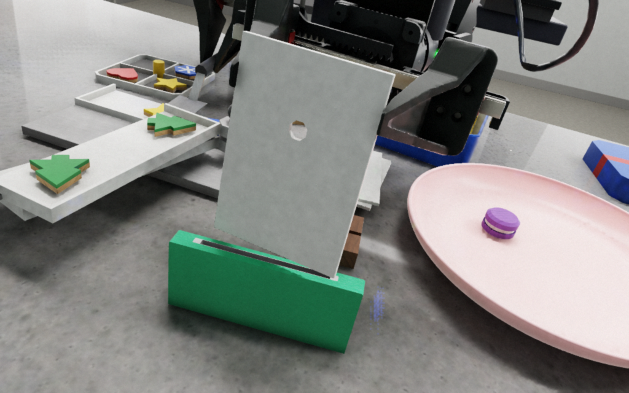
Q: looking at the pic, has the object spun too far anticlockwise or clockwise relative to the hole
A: clockwise
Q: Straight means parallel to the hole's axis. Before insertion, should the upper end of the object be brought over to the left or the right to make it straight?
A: left
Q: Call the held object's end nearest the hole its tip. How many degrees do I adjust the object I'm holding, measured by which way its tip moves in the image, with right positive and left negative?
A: 2°
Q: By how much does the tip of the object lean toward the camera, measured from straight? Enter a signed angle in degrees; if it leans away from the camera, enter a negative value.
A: 6°
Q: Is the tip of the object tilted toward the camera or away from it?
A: toward
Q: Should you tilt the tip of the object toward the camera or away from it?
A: away
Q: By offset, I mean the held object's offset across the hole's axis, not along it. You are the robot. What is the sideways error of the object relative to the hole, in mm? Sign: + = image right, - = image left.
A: +3.2 mm
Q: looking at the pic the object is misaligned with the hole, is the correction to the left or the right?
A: to the left
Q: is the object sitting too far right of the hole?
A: yes
